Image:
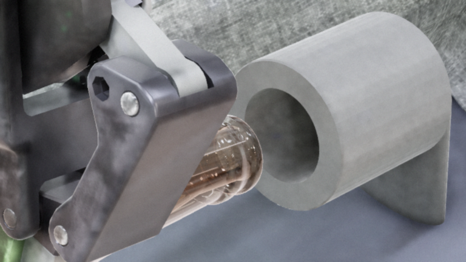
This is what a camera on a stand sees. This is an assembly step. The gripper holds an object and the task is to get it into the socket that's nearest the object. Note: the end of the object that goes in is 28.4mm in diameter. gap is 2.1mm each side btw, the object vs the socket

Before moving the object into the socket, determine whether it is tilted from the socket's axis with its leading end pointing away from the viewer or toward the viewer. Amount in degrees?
Away, 3 degrees
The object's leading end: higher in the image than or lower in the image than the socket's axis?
Higher
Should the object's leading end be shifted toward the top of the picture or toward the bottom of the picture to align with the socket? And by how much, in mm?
Down, 1.3 mm
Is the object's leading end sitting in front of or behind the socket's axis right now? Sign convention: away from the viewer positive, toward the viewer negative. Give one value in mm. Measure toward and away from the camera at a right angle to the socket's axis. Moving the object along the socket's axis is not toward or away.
+3.0
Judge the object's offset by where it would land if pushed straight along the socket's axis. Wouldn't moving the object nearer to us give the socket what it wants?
Yes
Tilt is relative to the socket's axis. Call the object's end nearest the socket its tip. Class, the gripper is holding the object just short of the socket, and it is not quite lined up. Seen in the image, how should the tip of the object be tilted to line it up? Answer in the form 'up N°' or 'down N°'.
up 5°
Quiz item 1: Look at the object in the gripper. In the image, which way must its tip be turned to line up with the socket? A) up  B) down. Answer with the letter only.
A
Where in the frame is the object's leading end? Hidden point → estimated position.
(236, 152)
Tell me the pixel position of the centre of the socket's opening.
(281, 136)
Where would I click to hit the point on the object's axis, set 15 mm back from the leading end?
(203, 163)
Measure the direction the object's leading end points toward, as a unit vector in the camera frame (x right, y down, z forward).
[0.69, -0.22, 0.69]
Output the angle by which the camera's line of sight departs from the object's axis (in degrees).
46 degrees
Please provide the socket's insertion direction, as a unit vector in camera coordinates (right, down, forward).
[0.69, -0.31, 0.65]
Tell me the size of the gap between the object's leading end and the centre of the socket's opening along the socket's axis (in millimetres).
17.8 mm
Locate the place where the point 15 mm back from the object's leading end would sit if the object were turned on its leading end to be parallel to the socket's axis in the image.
(203, 168)
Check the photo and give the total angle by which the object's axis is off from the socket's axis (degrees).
6 degrees
